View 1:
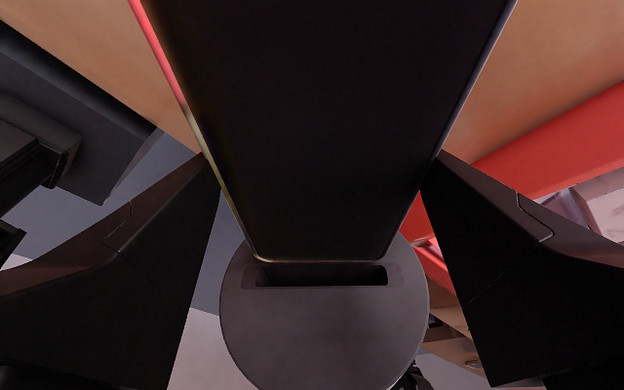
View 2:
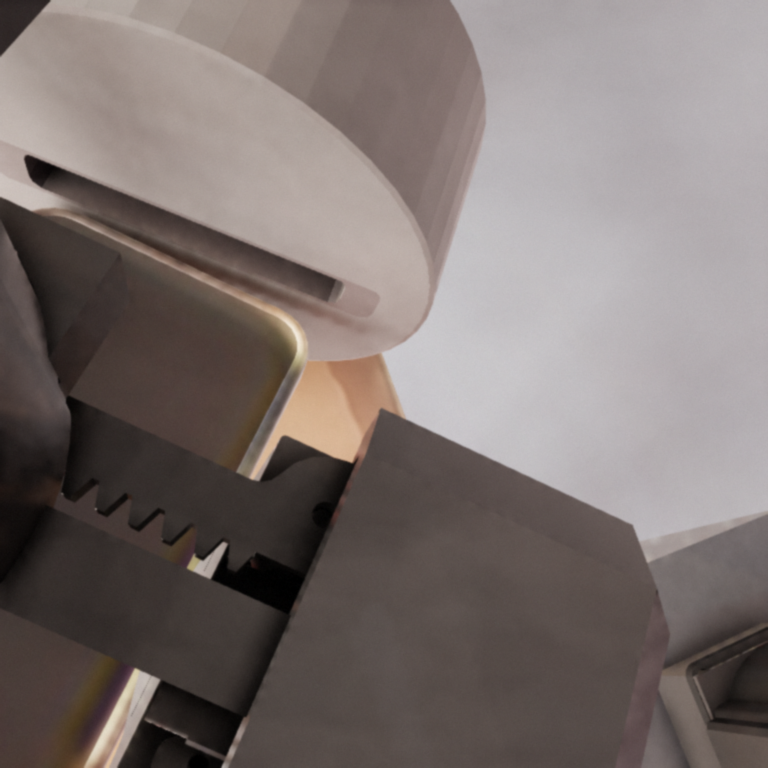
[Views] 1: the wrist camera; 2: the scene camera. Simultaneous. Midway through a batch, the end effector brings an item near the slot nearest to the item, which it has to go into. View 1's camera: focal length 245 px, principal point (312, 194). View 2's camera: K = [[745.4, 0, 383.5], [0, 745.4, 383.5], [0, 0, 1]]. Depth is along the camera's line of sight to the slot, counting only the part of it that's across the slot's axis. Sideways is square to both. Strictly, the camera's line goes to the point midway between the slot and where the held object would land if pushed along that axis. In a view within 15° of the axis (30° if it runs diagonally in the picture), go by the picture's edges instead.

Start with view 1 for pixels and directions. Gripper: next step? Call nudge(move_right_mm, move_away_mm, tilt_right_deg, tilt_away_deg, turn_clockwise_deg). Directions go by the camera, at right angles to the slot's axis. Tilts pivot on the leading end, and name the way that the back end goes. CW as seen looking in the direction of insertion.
nudge(-2.0, -11.4, -4, 7, 1)
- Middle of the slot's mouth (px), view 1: (319, 276)
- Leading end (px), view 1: (319, 255)
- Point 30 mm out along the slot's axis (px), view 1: (314, 250)
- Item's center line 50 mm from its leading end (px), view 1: (319, 212)
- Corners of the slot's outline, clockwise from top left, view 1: (258, 267), (385, 265), (388, 285), (254, 286)
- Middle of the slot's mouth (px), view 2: (188, 233)
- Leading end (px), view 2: (181, 270)
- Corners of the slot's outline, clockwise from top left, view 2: (22, 152), (347, 283), (336, 305), (31, 183)
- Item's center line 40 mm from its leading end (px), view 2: (99, 393)
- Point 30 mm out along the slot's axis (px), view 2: (138, 336)
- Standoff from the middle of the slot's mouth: 4 mm
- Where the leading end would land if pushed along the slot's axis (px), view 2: (188, 256)
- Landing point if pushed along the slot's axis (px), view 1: (320, 259)
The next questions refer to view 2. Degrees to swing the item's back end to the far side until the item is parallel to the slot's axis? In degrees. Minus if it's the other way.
+5
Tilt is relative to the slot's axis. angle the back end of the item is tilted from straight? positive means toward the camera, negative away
+5°
